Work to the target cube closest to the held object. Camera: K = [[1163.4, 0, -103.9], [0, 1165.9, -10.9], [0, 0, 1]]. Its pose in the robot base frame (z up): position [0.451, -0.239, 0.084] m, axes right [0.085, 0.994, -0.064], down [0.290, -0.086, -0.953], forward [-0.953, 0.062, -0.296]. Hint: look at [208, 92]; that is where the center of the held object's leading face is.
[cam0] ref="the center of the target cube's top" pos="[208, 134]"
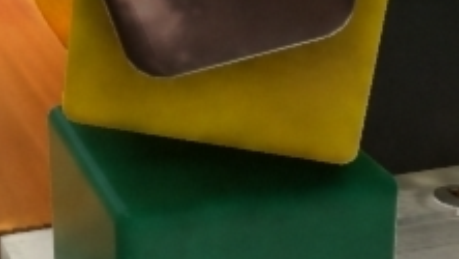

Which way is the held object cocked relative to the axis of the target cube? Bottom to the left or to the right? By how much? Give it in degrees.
left, 6°
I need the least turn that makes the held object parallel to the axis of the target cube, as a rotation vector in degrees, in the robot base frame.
[5, -3, 0]
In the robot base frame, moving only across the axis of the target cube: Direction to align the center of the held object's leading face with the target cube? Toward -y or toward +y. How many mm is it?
-y, 1.6 mm
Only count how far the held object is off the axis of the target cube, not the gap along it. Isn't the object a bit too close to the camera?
No
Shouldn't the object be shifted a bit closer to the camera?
Yes
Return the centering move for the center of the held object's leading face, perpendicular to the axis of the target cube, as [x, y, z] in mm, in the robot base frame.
[4.8, -1.6, 0.0]
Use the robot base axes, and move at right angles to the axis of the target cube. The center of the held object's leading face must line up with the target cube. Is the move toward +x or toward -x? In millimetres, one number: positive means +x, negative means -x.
4.8
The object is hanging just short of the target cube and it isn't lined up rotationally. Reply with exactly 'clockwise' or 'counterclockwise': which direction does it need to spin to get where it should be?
counterclockwise
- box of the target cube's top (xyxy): [45, 72, 406, 212]
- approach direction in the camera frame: [0.06, 0.95, 0.30]
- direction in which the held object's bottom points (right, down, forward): [-0.03, 0.94, 0.33]
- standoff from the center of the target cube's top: 2.9 mm
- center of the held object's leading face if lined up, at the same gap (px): [208, 109]
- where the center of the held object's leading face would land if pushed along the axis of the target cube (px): [207, 115]
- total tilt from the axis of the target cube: 6°
